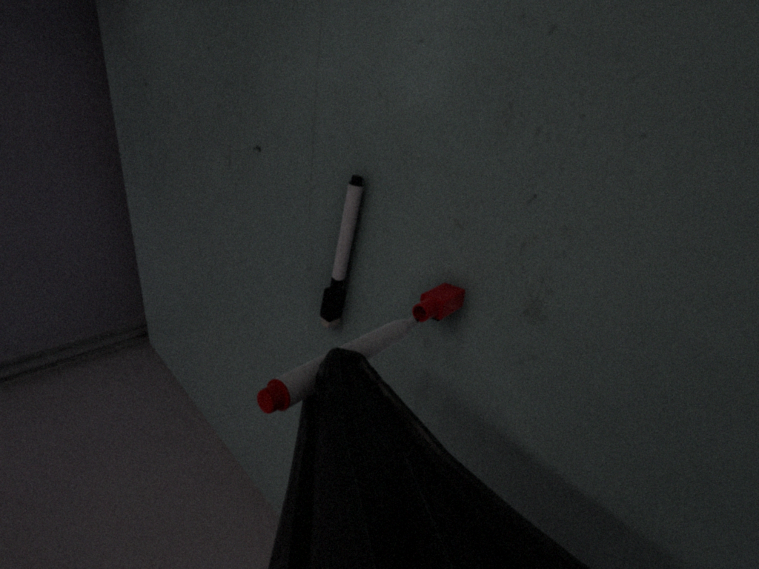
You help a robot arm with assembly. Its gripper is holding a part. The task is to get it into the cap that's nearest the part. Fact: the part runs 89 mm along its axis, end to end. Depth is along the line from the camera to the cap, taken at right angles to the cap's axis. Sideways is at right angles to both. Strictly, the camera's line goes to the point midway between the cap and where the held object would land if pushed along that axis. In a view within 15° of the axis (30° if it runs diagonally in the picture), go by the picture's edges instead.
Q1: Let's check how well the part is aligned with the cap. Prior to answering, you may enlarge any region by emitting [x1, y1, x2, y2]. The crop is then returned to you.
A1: [350, 260, 450, 360]
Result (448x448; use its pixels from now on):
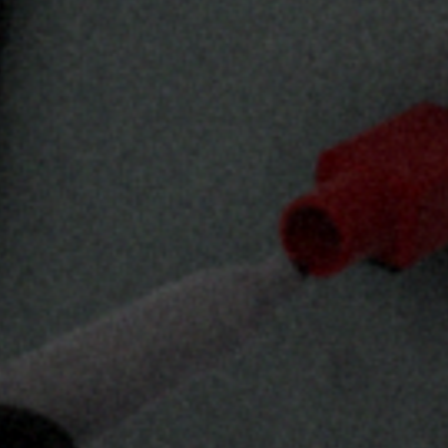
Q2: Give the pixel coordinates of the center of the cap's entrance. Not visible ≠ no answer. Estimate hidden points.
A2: (312, 238)
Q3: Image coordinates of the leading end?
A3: (303, 267)
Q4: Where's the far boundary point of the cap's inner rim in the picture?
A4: (290, 251)
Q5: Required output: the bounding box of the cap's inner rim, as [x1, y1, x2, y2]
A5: [284, 205, 341, 270]
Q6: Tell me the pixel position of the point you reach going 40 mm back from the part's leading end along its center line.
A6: (88, 383)
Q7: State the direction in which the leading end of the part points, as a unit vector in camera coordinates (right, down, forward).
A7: [0.55, -0.17, 0.82]
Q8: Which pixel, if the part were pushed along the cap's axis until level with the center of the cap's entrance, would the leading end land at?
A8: (319, 258)
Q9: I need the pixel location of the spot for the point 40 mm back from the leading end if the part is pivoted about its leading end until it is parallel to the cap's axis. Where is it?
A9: (48, 415)
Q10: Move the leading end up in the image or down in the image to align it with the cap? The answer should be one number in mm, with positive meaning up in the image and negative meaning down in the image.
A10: 2
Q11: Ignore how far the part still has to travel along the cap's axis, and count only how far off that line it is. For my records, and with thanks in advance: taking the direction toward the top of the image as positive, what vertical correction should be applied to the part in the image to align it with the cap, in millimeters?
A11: +2 mm
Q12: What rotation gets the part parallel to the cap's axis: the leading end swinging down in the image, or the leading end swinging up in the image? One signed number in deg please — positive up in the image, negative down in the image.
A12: 1
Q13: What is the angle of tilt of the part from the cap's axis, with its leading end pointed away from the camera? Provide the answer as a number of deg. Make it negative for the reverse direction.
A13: 9
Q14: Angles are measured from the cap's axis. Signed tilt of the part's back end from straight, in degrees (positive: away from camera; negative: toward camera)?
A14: -9°
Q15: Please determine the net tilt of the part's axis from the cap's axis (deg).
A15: 9°
